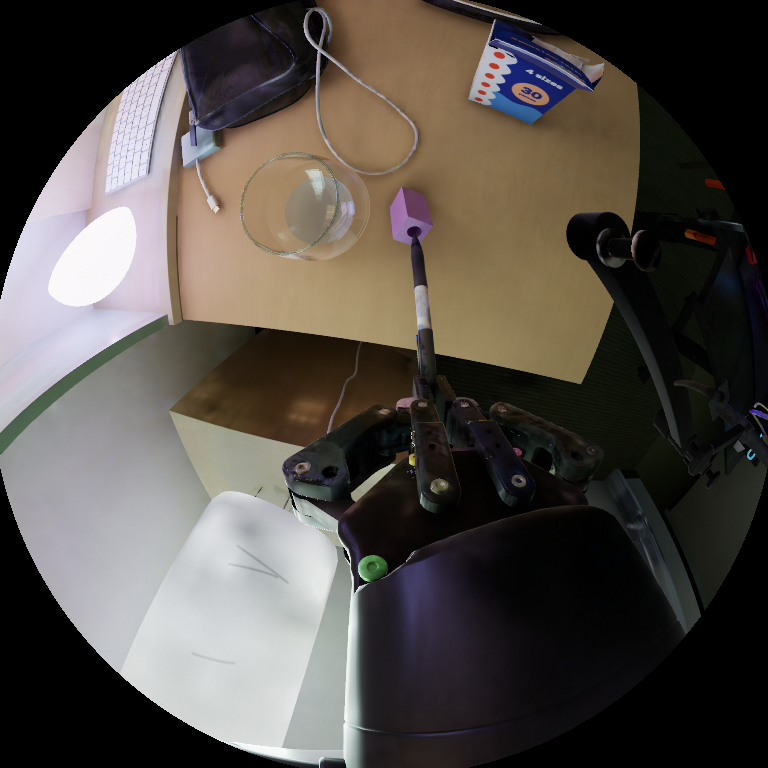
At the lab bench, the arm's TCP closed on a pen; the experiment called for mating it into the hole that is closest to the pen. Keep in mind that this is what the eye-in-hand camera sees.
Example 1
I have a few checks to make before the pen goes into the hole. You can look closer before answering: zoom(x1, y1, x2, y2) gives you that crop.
zoom(370, 190, 470, 290)
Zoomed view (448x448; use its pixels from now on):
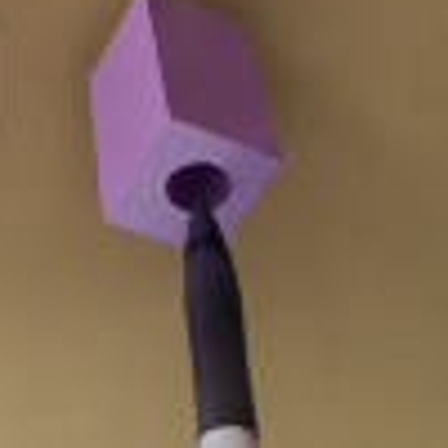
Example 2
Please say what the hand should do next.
Tilt the pen's tail end 2° right and 11° closer to the camera, pivoting on its leading end. Then guide it straight in.
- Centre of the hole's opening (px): (198, 188)
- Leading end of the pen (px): (199, 196)
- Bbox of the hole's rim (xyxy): [165, 162, 231, 212]
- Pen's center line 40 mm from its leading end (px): (222, 384)
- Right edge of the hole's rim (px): (231, 183)
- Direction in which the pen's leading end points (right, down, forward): [-0.04, -0.98, 0.17]
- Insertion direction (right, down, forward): [-0.04, -0.93, 0.36]
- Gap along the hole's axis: 2 mm
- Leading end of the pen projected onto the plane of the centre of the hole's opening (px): (197, 189)
